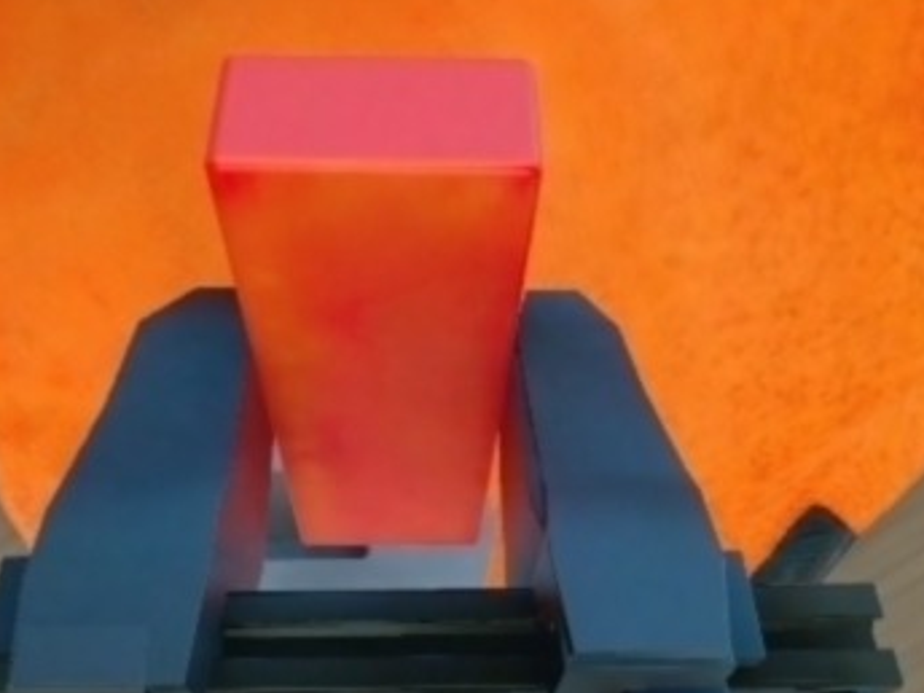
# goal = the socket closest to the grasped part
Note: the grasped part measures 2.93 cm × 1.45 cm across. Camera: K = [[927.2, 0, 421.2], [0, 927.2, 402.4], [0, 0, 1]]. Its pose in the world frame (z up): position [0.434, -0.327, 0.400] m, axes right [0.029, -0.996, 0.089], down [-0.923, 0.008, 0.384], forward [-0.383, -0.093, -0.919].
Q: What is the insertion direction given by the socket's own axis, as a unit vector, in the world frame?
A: [-0.84, 0.00, -0.55]
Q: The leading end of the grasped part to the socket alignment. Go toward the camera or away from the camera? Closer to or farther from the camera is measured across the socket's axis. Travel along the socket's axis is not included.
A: away
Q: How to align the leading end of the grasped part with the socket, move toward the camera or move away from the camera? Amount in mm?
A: away, 9 mm
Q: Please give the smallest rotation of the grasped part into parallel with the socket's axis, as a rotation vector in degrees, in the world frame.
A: [2, 4, -3]
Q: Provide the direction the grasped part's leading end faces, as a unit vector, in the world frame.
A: [-0.80, -0.06, -0.60]
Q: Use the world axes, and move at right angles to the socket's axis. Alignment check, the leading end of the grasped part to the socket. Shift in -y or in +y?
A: +y
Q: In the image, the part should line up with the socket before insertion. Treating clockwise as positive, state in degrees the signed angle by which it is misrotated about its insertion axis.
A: +3.5°
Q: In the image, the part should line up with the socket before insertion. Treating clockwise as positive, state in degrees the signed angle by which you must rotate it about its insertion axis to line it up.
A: -3.5°
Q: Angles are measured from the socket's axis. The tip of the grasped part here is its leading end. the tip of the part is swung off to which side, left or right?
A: right
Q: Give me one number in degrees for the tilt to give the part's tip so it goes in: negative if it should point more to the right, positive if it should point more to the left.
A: +3.7°
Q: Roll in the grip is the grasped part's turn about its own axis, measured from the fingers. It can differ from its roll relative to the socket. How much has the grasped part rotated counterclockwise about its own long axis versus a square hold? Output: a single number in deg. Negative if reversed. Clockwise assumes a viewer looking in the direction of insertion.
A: -1.5
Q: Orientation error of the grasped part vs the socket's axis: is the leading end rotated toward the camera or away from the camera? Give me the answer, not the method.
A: away
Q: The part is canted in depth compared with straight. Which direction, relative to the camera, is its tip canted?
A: Away from the camera
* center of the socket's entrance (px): (278, 514)
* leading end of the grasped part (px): (391, 507)
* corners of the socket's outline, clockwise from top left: (191, 471), (367, 469), (369, 558), (182, 562)
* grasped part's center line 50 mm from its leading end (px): (384, 338)
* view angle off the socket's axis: 27.8°
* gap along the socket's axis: 18 mm
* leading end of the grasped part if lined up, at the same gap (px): (273, 464)
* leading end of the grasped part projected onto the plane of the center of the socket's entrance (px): (386, 554)
